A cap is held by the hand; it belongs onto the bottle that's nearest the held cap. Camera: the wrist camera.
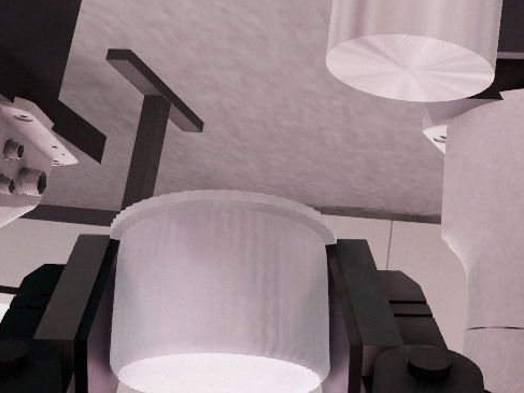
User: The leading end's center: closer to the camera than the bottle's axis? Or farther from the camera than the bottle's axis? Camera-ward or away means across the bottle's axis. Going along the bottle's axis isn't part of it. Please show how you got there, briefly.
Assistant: Leading end at (223, 235), bottle at (408, 71)
Gap along the axis ≈ 29.1 mm
Pushed straight on, it lands at (252, 62)
Its miss has a component of 12.4 px farther from the camera
Scale that way ≈ 2.33 px/mm
Offset = 12.4 / 2.33 = 5.3 mm
Answer: farther
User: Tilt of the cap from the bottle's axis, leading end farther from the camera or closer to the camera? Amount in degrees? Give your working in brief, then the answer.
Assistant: If it were straight, the cap would be seen about 79° from end-on
It's seen about 69° from end-on
Its rear end leans 79 - 69 = 10° closer to the camera, so its leading end points farther from the camera
Answer: 10° farther
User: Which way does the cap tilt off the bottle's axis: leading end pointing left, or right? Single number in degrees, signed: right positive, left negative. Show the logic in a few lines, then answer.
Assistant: Leading end at (223, 235)
20 mm back along its center line: (219, 366)
If it were straight, that would be at (200, 367)
The difference has a component of 20.0 px right
At about 6.84 px/mm, that's 20.0 / 6.84 = 2.9 mm
Its rear end leans asin(2.9 / 20) = 8° that way, so its leading end points left
Answer: -8
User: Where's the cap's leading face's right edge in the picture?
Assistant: (335, 237)
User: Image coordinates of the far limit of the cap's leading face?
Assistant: (227, 273)
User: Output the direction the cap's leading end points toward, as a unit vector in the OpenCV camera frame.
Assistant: [0.03, -0.87, 0.50]
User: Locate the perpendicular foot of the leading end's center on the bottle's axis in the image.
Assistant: (387, 254)
